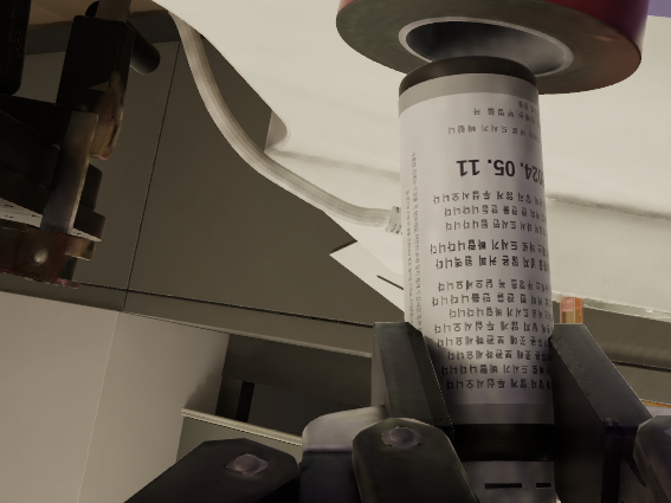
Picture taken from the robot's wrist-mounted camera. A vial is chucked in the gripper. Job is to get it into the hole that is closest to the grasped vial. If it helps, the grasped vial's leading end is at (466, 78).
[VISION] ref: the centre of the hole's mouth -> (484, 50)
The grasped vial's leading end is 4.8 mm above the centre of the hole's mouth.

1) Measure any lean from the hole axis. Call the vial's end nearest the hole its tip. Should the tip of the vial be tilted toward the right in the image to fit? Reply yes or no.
yes

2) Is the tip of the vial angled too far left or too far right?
Too far left
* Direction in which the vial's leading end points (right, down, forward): [-0.01, -0.97, 0.24]

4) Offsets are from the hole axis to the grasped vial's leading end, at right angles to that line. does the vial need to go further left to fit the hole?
no

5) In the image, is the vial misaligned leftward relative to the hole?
Yes

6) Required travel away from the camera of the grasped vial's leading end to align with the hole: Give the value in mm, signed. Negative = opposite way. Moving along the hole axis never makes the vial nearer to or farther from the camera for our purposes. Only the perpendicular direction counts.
-2

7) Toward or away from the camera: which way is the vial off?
Away from the camera

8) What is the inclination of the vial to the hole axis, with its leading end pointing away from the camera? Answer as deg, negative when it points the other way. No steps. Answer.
5

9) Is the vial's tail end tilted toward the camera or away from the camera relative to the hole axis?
Toward
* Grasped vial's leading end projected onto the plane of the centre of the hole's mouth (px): (471, 52)
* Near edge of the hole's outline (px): (489, 23)
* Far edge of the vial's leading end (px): (464, 102)
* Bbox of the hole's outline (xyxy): [406, 21, 563, 75]
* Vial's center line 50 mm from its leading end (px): (480, 370)
